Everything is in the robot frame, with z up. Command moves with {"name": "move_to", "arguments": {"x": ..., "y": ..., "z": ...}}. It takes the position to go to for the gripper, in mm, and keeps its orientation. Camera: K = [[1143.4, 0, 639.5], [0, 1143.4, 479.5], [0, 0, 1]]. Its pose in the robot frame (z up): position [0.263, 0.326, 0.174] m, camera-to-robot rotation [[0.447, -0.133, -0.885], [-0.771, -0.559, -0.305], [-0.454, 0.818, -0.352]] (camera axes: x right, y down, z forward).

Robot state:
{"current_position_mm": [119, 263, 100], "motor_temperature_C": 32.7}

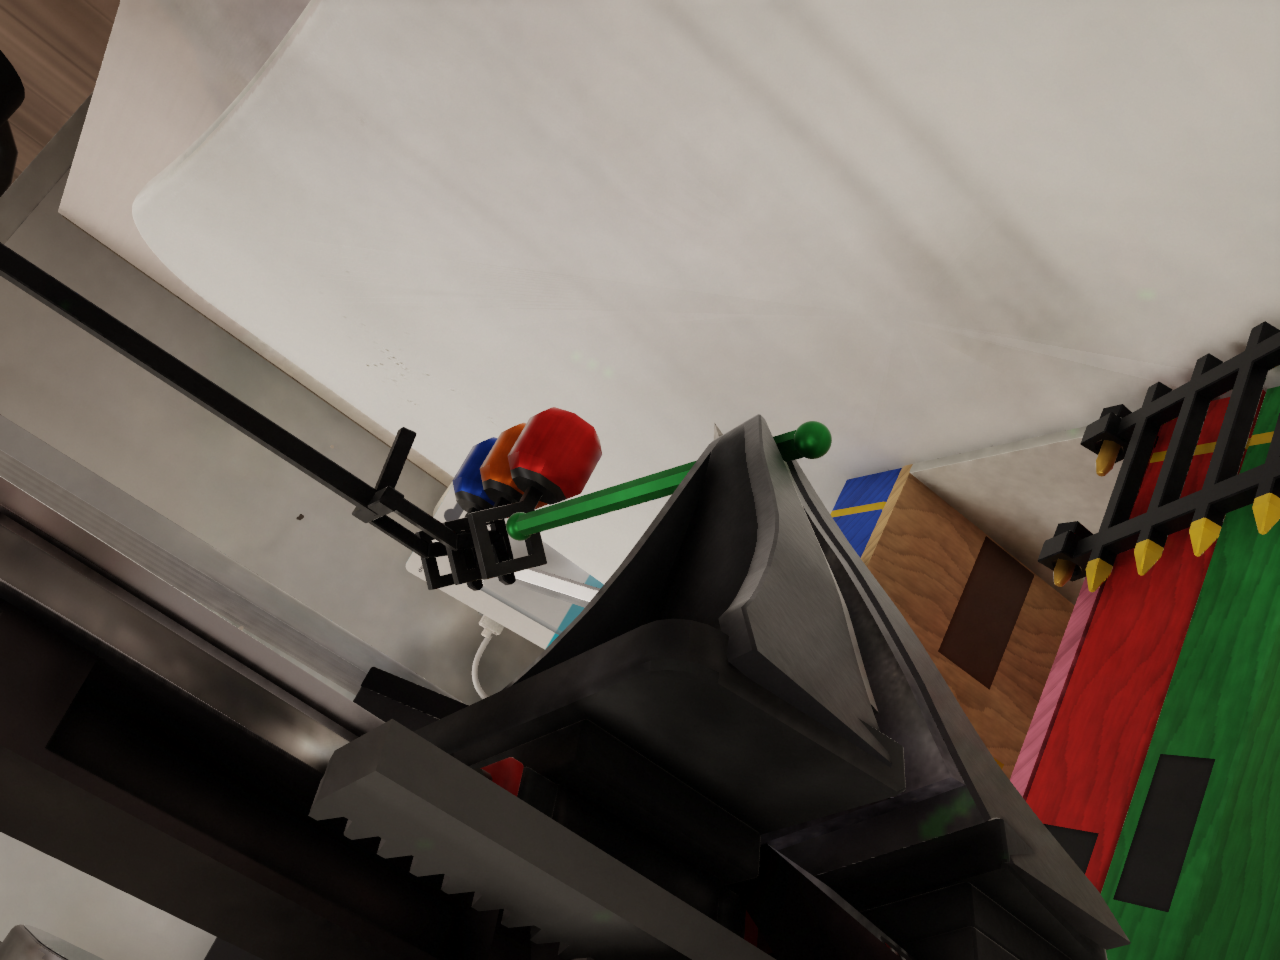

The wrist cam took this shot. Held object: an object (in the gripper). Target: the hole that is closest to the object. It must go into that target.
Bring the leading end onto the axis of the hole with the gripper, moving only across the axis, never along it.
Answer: {"name": "move_to", "arguments": {"x": 119, "y": 258, "z": 97}}

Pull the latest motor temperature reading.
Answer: 32.7 C

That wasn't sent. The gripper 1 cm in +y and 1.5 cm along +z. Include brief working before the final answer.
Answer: Now at [119, 263, 100]
Move by [0, 10, 15]
x: 119 + 0 = 119
y: 263 + 10 = 273
z: 100 + 15 = 115
Answer: {"name": "move_to", "arguments": {"x": 119, "y": 273, "z": 115}}
